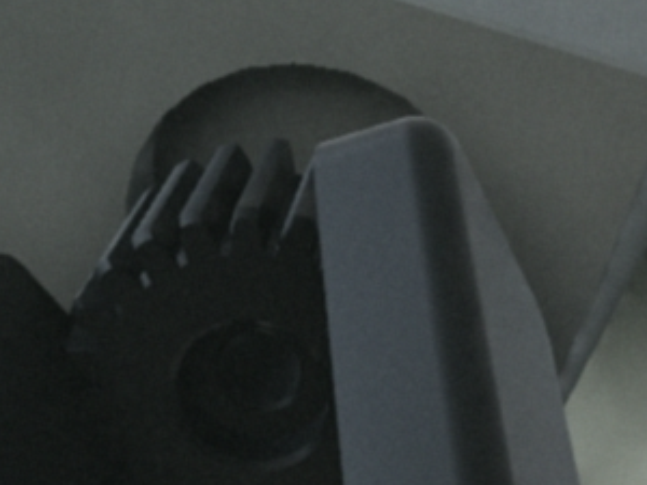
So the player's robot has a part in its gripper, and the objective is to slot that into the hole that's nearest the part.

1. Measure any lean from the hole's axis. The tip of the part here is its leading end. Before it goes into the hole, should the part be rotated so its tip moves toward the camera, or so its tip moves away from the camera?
It should be rotated so its tip moves toward the camera.
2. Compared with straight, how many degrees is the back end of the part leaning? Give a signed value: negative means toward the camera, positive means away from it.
-5°
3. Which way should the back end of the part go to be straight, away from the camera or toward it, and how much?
Away from the camera, 5 degrees.
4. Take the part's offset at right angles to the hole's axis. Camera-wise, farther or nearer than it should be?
Farther
